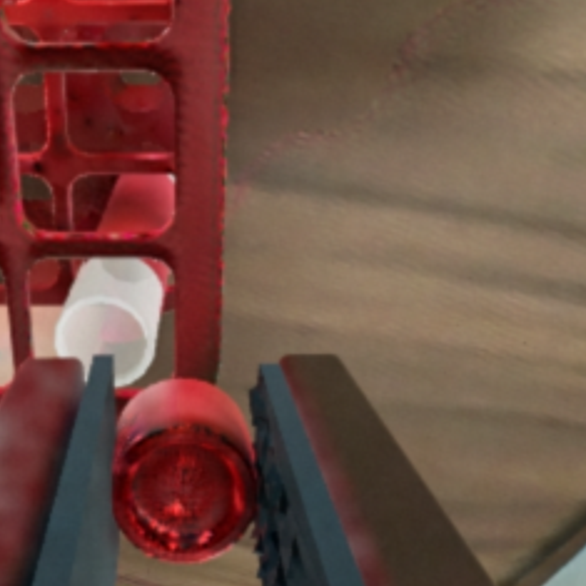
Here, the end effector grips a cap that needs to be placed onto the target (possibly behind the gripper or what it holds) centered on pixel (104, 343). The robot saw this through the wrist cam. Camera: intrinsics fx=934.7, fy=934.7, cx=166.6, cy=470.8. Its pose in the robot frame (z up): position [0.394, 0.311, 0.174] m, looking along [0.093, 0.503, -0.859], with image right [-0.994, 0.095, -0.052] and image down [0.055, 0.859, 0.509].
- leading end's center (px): x=181, y=442
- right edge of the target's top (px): x=154, y=352
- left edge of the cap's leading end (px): x=115, y=431
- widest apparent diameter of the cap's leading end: 134 px
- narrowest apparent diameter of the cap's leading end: 127 px
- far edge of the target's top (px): x=97, y=388
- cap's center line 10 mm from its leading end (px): x=183, y=474
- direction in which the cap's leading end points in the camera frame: [0.00, -0.34, 0.94]
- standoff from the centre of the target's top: 8.0 mm
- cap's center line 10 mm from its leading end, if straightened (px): x=177, y=491
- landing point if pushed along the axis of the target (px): x=184, y=409
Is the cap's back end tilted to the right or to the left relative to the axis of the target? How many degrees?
1° right
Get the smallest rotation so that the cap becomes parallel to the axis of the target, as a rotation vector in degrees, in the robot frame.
[-11, 4, 0]
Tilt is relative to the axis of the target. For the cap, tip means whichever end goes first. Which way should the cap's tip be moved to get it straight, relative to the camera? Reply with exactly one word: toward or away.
toward
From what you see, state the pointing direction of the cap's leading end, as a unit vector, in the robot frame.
[0.07, 0.18, -0.98]
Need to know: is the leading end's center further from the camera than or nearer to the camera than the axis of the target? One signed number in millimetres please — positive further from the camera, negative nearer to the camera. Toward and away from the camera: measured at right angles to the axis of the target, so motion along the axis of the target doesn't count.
+6.4
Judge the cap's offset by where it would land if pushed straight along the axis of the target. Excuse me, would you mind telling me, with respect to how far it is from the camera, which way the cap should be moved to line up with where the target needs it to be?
Nearer the camera
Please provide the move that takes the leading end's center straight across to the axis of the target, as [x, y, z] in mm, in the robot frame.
[8.2, -8.8, 0.0]
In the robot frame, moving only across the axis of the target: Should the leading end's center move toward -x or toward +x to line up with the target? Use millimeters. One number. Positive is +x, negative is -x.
+8.2
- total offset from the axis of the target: 12.0 mm
